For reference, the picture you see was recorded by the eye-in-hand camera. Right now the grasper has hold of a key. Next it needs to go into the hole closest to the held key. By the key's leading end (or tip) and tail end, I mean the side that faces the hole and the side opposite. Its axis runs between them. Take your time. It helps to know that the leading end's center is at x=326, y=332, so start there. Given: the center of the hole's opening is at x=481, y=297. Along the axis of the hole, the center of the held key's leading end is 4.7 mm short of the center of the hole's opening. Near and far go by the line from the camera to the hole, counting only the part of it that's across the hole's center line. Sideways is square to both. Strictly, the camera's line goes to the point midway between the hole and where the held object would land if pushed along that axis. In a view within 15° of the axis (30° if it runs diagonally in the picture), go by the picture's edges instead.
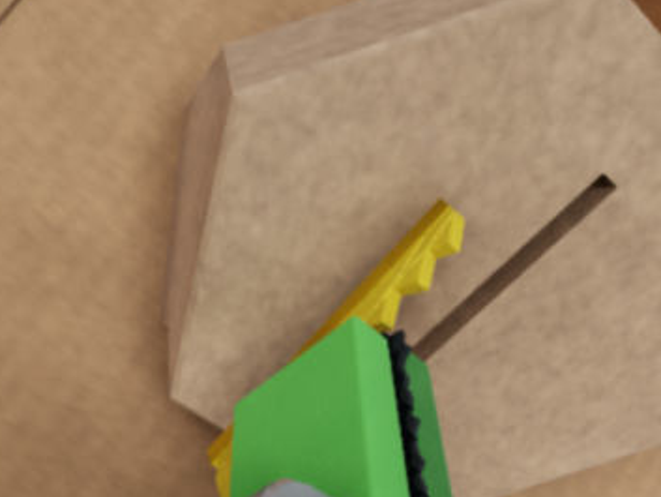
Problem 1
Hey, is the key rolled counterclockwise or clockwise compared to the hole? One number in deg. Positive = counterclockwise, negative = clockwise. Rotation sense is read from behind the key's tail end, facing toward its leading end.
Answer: -1
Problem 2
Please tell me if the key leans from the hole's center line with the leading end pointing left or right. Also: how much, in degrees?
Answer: left, 8°
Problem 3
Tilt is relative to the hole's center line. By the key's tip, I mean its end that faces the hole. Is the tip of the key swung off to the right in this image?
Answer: No.
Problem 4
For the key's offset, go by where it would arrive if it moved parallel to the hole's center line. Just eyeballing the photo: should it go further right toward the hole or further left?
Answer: It should go further right.
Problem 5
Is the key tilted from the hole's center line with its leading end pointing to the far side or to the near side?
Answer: far side
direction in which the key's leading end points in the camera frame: [-0.25, -0.39, 0.88]
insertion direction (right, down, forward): [-0.15, -0.50, 0.85]
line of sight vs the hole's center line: 38°
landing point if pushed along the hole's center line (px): x=321, y=313
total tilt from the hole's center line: 9°
